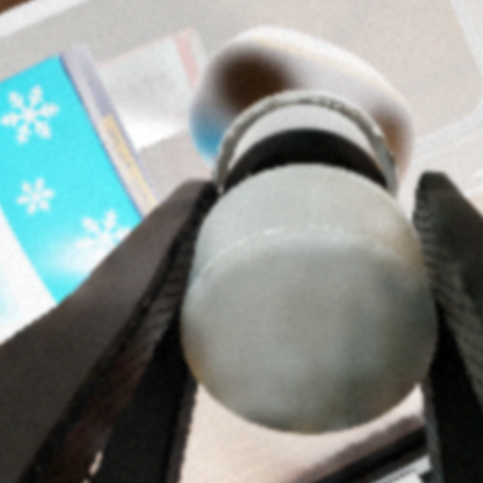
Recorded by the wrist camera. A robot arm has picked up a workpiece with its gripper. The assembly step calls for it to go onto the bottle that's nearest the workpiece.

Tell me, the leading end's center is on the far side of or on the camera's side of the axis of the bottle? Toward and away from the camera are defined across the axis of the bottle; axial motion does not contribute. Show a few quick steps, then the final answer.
Leading end at (308, 264), bottle at (305, 214)
Gap along the axis ≈ 4.1 mm
Pushed straight on, it lands at (307, 252)
Its miss has a component of 38.0 px away from the camera
Scale that way ≈ 6.89 px/mm
Offset = 38.0 / 6.89 = 5.5 mm
Answer: Far side
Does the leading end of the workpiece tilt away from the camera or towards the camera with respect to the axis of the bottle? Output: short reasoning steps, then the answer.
If it were straight, the workpiece would be seen about 24° from end-on
It's seen about 37° from end-on
Its tail end leans 37 - 24 = 13° away from the camera, so its leading end points towards the camera
Answer: Towards
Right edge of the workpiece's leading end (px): (421, 262)
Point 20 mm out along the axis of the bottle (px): (307, 277)
